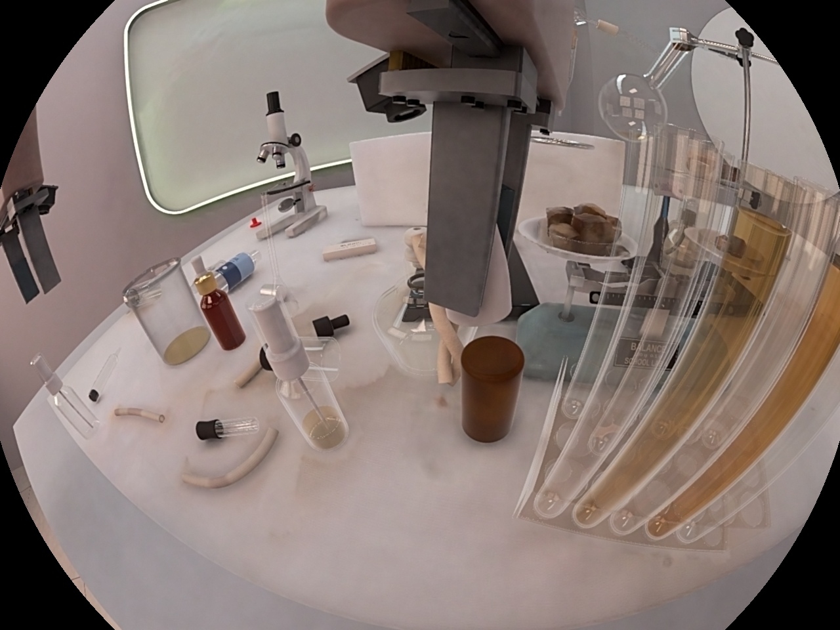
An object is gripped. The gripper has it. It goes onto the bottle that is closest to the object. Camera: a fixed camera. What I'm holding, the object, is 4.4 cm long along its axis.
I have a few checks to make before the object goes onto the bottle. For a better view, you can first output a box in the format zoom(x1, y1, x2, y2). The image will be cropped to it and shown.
zoom(410, 260, 580, 430)
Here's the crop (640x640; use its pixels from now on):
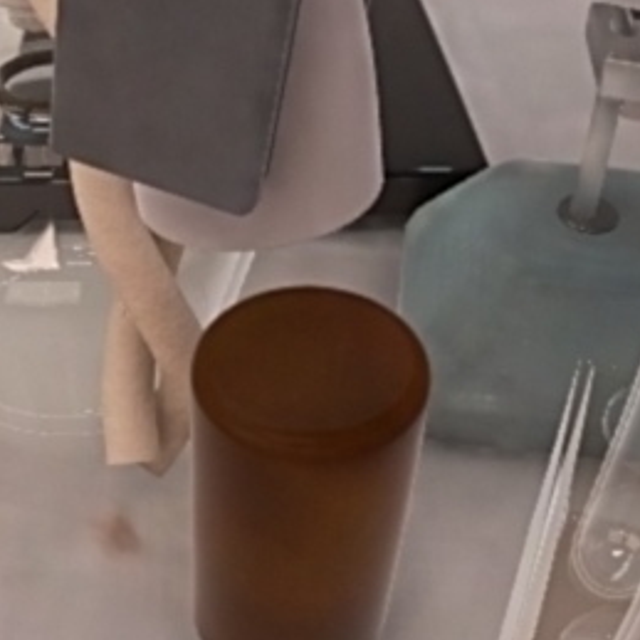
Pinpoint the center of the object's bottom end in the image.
(259, 189)
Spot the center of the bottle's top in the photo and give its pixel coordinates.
(312, 352)
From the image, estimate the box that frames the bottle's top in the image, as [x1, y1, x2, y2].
[197, 279, 428, 437]
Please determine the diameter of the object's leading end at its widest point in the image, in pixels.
245 px
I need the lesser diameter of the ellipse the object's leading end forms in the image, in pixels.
113 px
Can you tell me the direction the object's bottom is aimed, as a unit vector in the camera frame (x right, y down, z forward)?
[0.21, 0.88, 0.44]
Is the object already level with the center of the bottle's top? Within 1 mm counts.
No
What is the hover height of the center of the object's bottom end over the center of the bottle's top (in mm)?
22.1 mm
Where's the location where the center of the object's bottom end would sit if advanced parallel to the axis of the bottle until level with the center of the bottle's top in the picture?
(256, 329)
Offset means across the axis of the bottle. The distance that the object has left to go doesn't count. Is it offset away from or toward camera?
Away
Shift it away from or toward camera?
Toward
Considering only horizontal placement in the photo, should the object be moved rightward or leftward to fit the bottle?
It should be moved rightward.
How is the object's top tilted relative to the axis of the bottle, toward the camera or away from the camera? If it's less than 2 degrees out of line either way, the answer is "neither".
Away
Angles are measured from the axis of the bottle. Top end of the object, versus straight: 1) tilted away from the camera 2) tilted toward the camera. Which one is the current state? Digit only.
1
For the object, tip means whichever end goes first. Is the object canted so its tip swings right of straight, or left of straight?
Right
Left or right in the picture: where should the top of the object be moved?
Right
